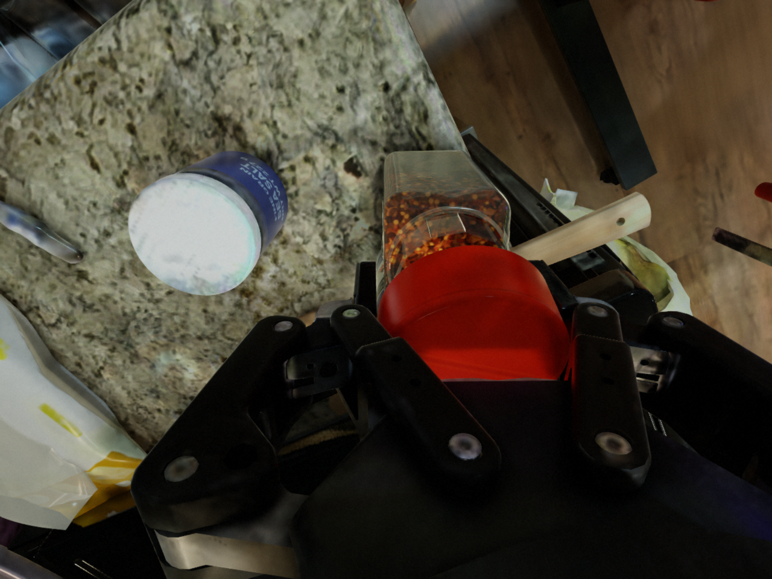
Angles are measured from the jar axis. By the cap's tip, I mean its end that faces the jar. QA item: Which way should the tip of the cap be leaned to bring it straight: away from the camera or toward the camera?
The tip should be leaned 11° away from the camera.
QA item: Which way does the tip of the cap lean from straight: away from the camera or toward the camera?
The tip leans 11° toward the camera.
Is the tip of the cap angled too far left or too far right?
Too far right
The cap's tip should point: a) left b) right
a
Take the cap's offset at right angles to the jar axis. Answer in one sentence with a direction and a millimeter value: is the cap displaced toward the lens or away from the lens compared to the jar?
It is displaced 5.6 mm toward the lens.
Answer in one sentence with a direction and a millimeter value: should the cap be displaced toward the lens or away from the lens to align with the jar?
It should be displaced 5.6 mm away from the lens.
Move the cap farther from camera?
Yes
